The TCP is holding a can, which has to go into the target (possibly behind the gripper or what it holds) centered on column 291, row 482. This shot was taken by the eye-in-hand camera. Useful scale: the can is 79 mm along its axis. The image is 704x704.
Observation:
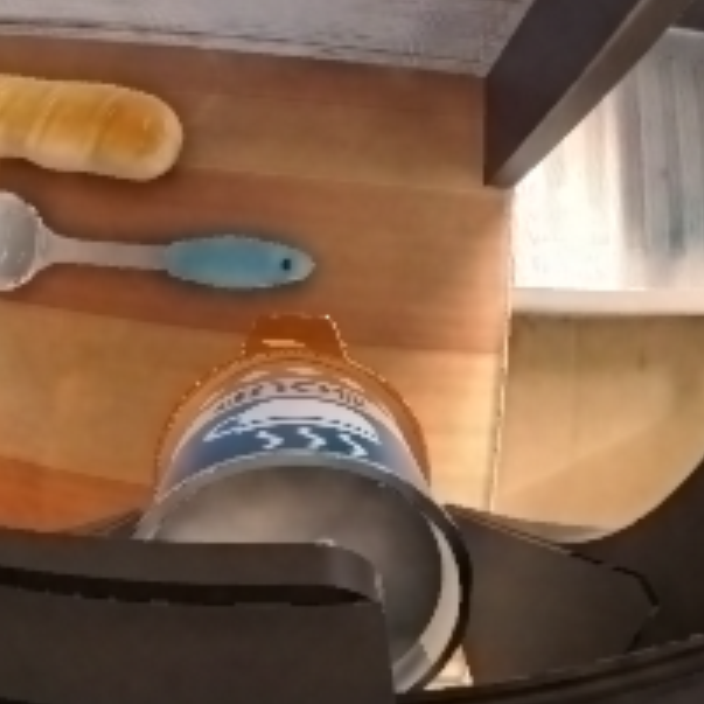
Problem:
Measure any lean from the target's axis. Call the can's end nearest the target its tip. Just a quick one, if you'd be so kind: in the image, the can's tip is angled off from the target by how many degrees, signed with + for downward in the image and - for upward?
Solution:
-12.3°

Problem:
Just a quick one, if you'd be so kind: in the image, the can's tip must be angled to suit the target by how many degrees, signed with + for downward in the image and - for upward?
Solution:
+12.3°

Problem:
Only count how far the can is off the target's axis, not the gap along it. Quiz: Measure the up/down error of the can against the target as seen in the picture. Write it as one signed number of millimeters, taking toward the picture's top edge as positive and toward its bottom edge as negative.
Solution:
+6.2 mm

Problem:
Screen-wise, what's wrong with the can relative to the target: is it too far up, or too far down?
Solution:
It's too far up on the screen.

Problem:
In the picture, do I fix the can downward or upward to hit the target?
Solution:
Fix it downward in the picture.
